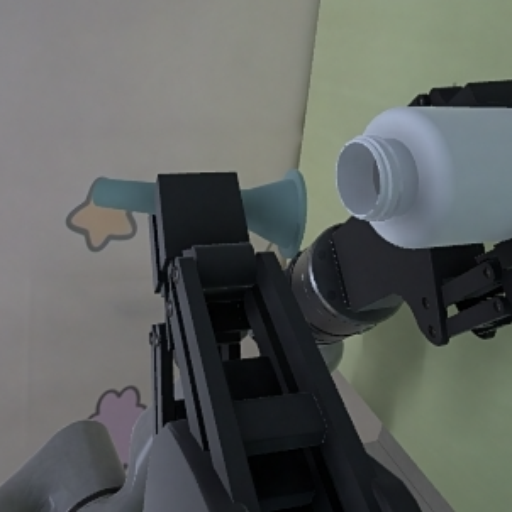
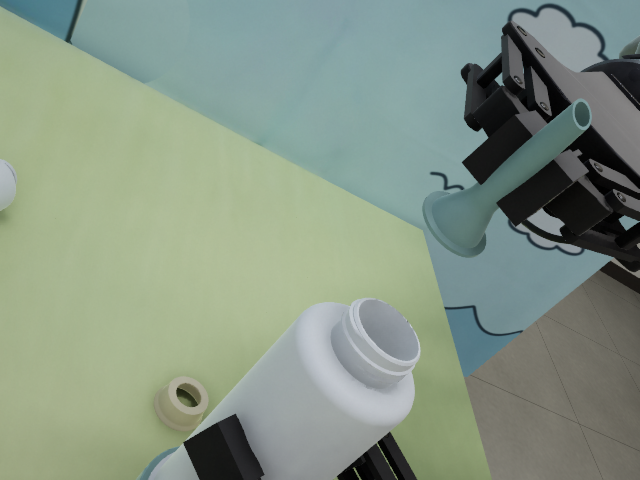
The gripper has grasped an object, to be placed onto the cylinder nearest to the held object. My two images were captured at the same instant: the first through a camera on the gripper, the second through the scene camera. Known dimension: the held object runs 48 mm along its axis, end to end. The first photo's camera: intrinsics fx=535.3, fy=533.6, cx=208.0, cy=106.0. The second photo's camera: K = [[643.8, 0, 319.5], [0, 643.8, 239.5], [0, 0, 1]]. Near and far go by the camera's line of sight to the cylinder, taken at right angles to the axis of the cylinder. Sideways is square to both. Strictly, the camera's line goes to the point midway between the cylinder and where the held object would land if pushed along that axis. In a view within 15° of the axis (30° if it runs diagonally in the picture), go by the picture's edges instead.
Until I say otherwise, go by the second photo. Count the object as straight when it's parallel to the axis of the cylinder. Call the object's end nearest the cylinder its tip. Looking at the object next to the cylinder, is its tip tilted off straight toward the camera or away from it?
Its tip is tilted off away from the camera.
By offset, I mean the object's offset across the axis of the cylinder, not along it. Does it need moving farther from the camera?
No.
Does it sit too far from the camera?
Yes.
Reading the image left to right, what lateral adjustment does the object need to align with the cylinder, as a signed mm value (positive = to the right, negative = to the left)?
+7.8 mm
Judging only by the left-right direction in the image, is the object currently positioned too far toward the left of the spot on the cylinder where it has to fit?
Yes
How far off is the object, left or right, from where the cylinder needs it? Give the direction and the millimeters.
7.8 mm left
